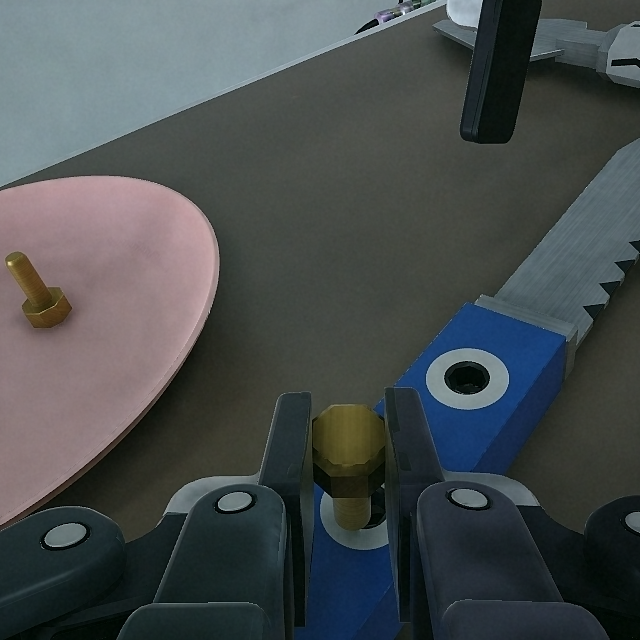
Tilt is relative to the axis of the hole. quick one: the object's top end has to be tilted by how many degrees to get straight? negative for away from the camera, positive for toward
-2°

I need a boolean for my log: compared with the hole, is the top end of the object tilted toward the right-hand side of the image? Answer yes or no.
yes

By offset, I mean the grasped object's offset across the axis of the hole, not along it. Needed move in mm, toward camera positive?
-3.7 mm

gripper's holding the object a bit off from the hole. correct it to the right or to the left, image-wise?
to the right

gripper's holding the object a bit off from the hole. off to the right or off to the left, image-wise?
to the left

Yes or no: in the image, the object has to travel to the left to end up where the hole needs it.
No
